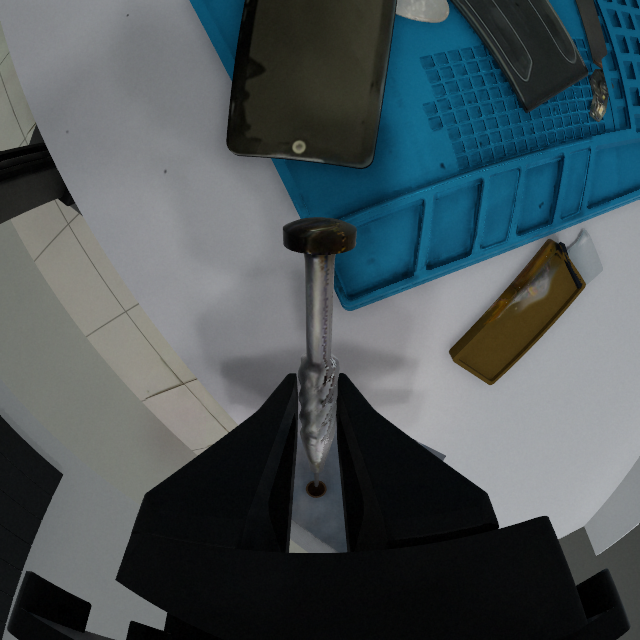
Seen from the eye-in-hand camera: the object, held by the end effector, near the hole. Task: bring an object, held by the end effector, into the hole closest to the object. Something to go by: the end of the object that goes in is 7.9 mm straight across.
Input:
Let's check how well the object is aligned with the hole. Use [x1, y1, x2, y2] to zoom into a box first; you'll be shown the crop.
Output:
[270, 430, 370, 530]
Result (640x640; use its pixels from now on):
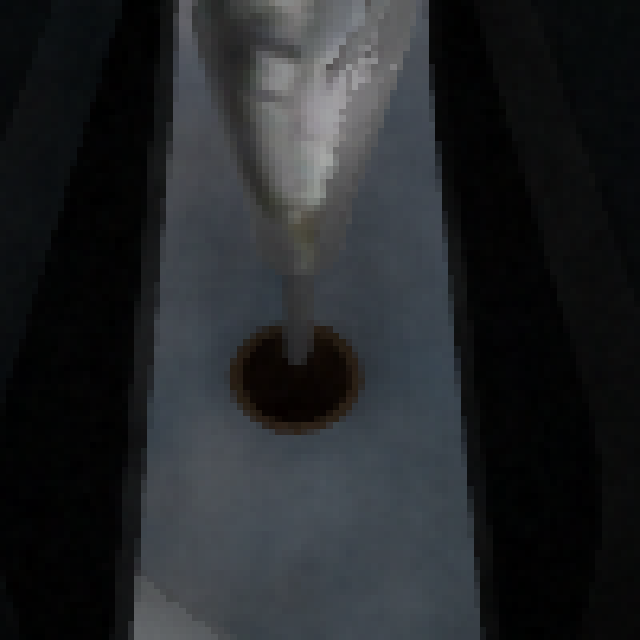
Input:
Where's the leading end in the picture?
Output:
(297, 353)
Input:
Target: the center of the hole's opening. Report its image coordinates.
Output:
(295, 377)
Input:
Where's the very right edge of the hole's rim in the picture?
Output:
(350, 377)
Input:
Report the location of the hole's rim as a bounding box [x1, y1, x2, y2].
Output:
[241, 331, 350, 423]
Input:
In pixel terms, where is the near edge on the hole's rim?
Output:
(295, 423)
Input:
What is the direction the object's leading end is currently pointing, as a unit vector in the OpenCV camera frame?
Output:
[-0.01, 0.85, 0.53]
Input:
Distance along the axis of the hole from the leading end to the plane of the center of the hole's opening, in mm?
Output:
0.7 mm
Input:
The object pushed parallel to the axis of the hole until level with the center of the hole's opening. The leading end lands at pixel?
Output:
(297, 357)
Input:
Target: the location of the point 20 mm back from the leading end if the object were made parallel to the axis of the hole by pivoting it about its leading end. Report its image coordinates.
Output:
(298, 226)
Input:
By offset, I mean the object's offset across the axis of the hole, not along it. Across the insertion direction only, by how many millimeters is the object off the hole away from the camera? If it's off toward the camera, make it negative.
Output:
+1.8 mm
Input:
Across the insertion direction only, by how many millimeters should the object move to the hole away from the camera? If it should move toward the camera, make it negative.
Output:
-1.8 mm
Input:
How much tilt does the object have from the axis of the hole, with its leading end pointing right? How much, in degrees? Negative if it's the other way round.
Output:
0
